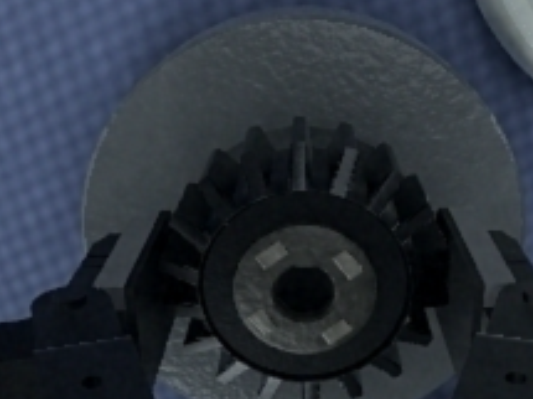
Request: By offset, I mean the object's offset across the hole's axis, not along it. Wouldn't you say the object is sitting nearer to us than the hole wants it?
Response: Yes
